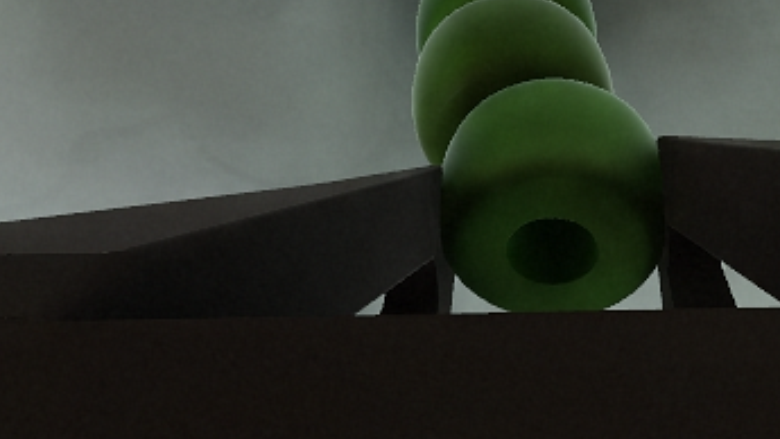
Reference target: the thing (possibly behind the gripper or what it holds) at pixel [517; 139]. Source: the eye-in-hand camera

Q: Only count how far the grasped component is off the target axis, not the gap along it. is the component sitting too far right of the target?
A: yes
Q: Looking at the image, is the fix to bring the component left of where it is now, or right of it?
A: The fix is to bring it left.
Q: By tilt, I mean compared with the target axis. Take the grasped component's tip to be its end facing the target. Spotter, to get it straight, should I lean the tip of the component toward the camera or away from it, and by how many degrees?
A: Toward the camera, 2°
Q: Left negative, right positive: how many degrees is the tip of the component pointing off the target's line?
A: 6°
